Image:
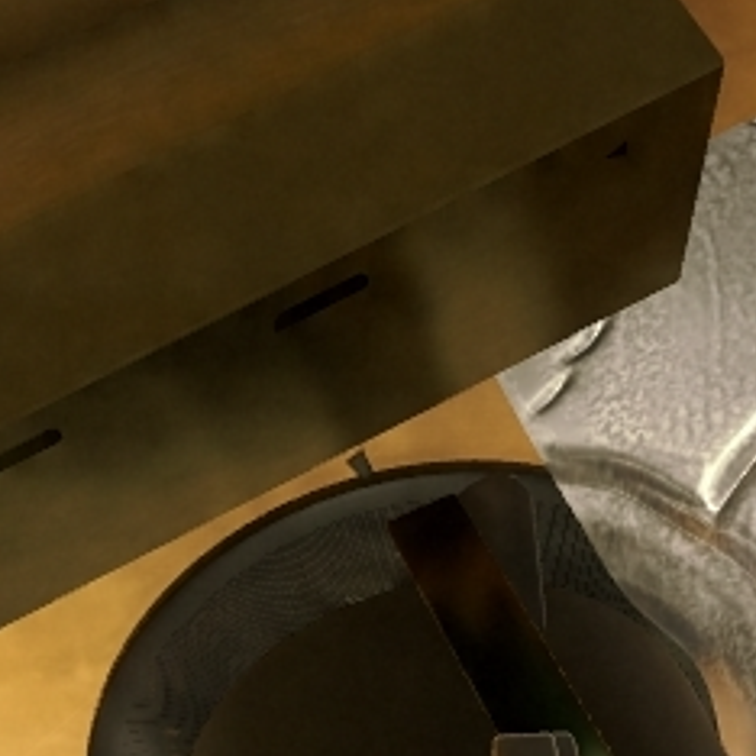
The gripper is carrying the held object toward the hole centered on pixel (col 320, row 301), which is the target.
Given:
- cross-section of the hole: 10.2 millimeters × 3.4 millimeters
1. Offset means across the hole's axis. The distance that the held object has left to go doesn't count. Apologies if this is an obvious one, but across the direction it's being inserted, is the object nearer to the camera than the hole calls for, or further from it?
further

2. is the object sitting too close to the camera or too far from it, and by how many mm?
too far from the camera, 18.4 mm

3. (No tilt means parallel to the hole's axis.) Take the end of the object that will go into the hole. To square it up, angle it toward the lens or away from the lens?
Toward the lens

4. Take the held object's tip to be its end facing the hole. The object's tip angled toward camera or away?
away

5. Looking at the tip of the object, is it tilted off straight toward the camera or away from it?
Away
